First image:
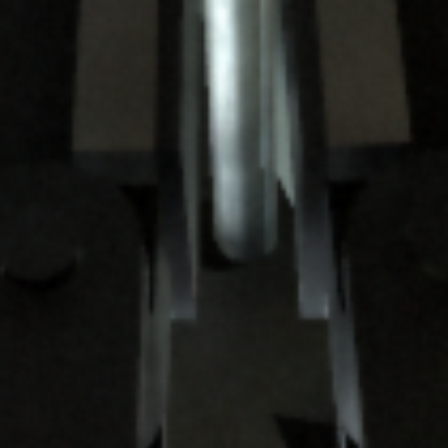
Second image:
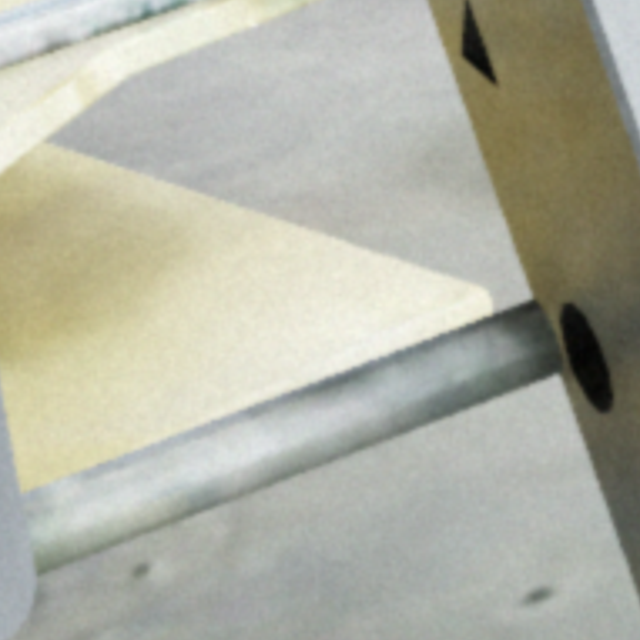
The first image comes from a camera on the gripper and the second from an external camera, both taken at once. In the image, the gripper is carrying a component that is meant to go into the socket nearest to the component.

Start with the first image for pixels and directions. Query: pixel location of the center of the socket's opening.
(219, 234)
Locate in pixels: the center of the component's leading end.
(246, 236)
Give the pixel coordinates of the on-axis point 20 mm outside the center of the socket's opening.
(211, 95)
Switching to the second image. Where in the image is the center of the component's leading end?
(545, 336)
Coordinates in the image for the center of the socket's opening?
(586, 358)
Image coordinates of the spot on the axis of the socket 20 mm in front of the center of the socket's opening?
(323, 455)
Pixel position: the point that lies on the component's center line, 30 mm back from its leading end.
(149, 488)
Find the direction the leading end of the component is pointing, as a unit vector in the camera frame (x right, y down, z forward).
[0.91, -0.36, 0.21]
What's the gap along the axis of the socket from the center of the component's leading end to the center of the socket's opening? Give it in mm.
1.7 mm
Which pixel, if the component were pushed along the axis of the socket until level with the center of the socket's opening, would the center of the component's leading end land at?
(567, 328)
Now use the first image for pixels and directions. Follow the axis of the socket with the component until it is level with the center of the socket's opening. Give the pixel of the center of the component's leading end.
(246, 247)
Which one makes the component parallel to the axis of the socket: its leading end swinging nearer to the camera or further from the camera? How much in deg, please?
Further, 1°
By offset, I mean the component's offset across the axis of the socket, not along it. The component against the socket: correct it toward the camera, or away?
away
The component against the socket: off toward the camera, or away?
toward the camera
